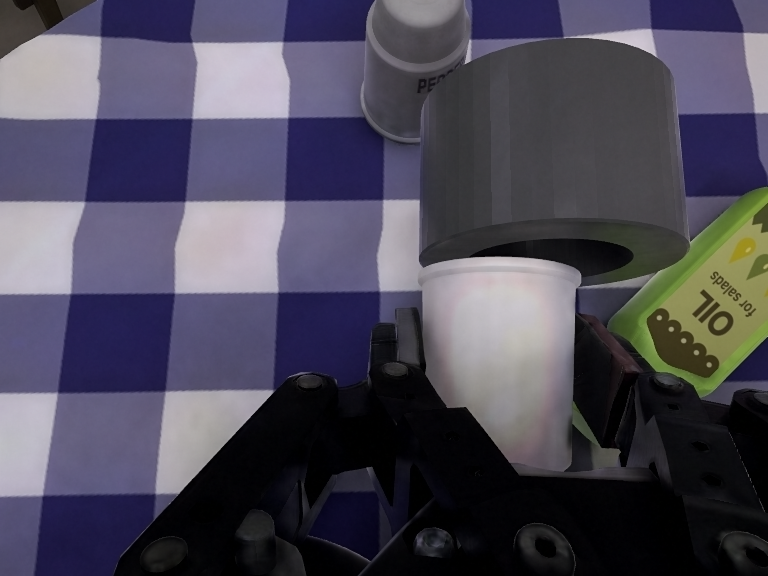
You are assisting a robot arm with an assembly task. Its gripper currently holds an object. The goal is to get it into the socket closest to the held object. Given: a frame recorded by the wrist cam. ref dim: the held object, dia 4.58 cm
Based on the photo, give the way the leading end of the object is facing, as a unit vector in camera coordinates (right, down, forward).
[0.05, -0.98, 0.19]
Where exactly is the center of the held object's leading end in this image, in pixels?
(497, 276)
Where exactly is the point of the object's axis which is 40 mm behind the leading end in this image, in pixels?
(495, 418)
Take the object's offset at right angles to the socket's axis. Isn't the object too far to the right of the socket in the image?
No
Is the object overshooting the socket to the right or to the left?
left
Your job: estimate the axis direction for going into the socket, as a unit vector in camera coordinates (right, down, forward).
[0.03, -0.98, 0.21]
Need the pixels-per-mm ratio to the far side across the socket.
0.9
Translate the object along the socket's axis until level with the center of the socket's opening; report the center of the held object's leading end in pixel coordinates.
(496, 262)
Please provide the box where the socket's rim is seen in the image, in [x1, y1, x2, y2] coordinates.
[465, 238, 633, 280]
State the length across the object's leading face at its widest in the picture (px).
162 px
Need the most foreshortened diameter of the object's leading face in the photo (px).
35 px
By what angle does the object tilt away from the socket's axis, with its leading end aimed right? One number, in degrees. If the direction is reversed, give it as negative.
1
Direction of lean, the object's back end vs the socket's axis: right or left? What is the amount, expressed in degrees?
Left, 1°
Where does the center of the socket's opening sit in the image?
(545, 262)
